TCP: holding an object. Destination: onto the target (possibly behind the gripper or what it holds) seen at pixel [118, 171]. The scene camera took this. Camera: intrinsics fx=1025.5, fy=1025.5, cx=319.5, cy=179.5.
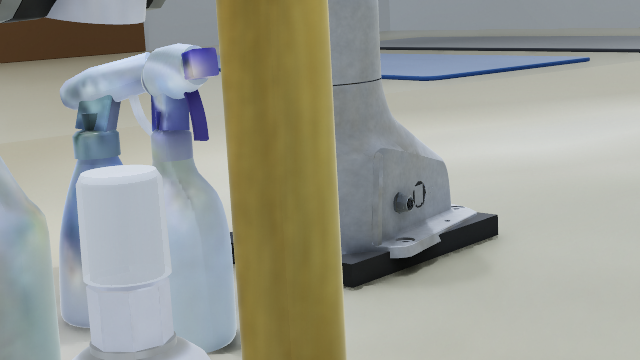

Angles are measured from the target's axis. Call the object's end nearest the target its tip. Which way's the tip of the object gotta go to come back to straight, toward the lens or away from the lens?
Toward
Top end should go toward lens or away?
away
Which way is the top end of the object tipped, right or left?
It's tipped right.
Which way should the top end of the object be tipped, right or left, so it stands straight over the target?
It should be tipped left.
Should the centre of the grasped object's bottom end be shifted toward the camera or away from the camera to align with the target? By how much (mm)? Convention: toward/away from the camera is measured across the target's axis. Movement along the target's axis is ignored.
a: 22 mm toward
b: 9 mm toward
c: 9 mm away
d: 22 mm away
c
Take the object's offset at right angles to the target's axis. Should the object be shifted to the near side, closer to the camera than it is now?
No
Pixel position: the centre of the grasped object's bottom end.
(87, 14)
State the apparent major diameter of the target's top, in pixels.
81 px
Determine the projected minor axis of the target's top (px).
12 px
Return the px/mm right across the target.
5.0
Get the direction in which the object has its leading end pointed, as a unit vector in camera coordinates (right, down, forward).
[-0.11, 0.96, 0.27]
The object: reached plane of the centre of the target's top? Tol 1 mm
no
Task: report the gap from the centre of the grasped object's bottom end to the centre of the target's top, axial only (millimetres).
32 mm
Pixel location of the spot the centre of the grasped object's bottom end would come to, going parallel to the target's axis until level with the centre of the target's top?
(102, 179)
